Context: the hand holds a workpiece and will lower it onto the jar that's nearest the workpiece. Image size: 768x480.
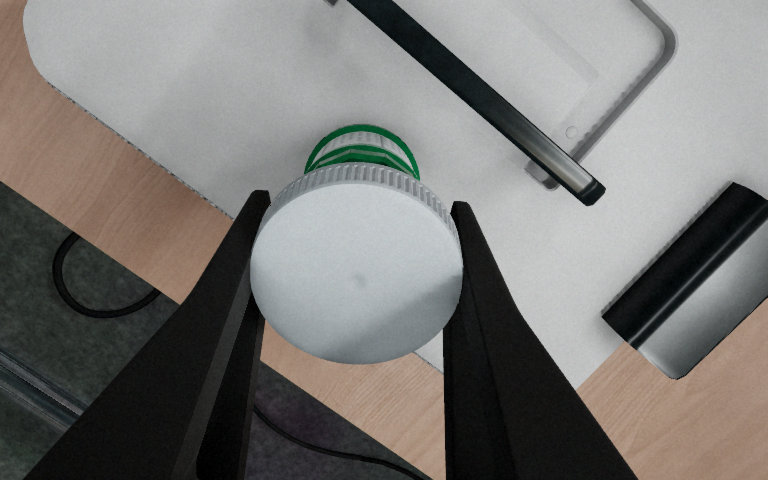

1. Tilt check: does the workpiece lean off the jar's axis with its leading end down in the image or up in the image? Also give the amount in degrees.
up, 11.7 degrees

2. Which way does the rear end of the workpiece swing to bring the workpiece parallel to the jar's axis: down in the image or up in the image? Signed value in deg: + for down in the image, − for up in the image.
-11.7

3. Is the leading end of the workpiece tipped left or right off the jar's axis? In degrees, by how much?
right, 1.9 degrees

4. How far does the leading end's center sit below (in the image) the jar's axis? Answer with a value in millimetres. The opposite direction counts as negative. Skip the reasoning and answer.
-2.3

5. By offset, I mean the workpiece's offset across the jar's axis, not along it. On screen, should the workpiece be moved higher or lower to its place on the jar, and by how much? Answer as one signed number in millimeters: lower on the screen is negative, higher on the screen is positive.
-2.3 mm
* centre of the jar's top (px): (360, 219)
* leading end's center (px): (358, 257)
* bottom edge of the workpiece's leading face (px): (360, 339)
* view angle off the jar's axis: 14.9 degrees
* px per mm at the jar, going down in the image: 3.7
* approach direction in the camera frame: [-0.02, -0.29, 0.96]

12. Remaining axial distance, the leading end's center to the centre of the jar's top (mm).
Hard to tell when looking along the axis: about 25 to 42 mm. A look from the side would help.
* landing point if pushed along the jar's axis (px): (360, 211)
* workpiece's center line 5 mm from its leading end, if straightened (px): (357, 265)
